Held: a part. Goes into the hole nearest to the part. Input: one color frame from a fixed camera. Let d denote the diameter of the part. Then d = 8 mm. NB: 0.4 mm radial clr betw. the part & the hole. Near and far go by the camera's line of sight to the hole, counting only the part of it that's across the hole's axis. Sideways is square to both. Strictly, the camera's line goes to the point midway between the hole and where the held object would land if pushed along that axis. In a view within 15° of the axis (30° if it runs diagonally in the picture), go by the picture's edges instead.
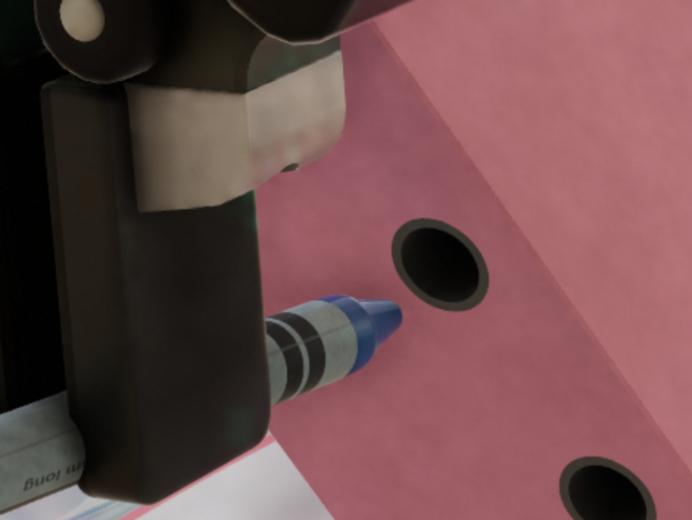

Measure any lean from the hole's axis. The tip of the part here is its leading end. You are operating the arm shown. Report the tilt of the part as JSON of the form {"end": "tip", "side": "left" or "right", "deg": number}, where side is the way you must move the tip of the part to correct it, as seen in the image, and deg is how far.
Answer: {"end": "tip", "side": "left", "deg": 15}

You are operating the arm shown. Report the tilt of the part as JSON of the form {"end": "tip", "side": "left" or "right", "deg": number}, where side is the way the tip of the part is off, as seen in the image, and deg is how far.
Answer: {"end": "tip", "side": "right", "deg": 15}

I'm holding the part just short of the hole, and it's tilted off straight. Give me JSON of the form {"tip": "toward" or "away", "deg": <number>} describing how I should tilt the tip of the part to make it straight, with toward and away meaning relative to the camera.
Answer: {"tip": "toward", "deg": 15}
